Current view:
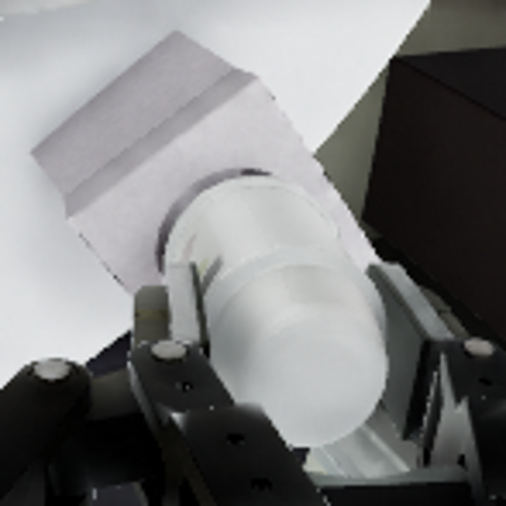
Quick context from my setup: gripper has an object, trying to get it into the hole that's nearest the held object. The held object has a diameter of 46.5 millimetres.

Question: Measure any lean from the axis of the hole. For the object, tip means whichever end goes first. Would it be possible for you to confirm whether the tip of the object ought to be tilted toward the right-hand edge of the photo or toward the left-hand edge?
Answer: It ought to be tilted toward the left-hand edge.

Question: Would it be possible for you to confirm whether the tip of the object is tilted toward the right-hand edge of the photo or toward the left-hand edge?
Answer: It is tilted toward the right-hand edge.

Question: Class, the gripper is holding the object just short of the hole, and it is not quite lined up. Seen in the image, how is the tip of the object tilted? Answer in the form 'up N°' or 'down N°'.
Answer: down 2°

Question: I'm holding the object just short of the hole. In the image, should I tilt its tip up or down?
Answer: Up

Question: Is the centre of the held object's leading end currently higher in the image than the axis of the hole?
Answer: yes

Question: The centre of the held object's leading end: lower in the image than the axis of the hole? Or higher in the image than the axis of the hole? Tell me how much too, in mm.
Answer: 4.2 mm higher

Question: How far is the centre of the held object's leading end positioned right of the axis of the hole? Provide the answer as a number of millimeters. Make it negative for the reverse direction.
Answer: -2.5

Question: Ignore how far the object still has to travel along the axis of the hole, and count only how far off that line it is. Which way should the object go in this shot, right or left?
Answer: It should go right.
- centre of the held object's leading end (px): [254, 264]
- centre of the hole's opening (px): [238, 249]
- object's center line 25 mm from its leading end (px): [271, 297]
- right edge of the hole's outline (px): [316, 247]
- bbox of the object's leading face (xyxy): [164, 175, 341, 348]
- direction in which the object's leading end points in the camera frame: [0.00, -0.34, 0.94]
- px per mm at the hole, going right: 3.4

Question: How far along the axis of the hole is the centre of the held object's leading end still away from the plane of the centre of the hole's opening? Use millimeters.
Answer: Unclear from this far: probably 23 to 47 mm. A closer look would help.
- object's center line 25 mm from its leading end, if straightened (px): [283, 300]
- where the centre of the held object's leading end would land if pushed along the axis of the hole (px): [230, 235]
